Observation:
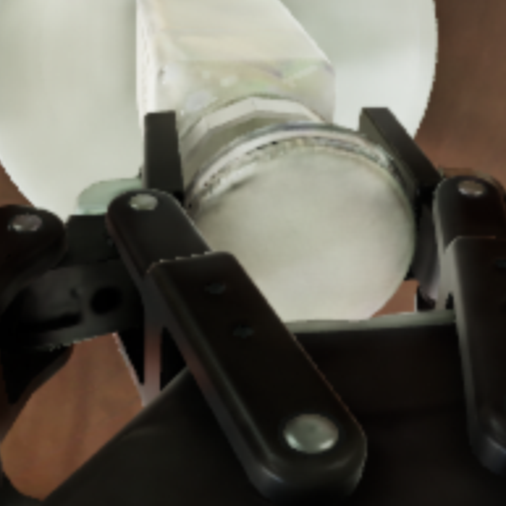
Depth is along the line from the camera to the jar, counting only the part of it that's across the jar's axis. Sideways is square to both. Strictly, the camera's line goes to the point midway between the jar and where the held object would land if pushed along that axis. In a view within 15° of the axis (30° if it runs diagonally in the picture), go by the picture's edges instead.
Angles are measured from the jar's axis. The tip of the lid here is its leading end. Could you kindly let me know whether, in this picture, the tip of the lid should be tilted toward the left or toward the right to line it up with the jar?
The tip should be tilted toward the left.

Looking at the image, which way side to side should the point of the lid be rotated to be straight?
Left

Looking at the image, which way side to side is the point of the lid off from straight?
Right

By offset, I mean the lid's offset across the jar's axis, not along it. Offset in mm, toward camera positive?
1.6 mm

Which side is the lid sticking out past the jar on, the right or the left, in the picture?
right

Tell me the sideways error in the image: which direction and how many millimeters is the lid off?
Right, 3.0 mm
